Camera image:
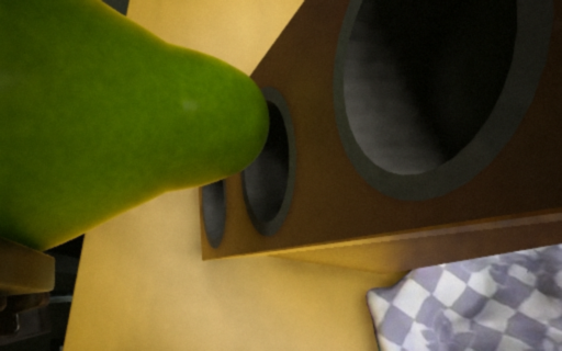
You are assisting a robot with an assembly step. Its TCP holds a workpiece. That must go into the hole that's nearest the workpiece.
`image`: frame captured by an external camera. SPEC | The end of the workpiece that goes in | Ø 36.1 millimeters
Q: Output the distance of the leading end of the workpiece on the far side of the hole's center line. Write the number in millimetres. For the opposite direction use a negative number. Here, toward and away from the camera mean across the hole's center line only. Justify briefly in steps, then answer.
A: Leading end at (263, 123), hole at (263, 161)
Gap along the axis ≈ 3.3 mm
Pushed straight in, it lands at (274, 124)
Its miss has a component of 9.6 px closer to the camera
Scale that way ≈ 1.27 px/mm
Offset = 9.6 / 1.27 = 7.6 mm
Final answer: -7.6

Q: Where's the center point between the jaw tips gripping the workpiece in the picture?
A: (17, 134)

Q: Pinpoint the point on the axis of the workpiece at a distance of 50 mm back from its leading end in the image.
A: (61, 114)

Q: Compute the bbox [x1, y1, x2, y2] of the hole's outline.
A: [244, 100, 289, 222]

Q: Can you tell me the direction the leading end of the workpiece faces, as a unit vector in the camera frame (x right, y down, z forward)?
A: [0.91, -0.01, 0.41]

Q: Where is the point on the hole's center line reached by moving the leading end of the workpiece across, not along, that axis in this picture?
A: (253, 161)

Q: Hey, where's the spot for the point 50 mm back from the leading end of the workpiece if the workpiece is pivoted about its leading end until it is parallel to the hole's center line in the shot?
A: (61, 113)
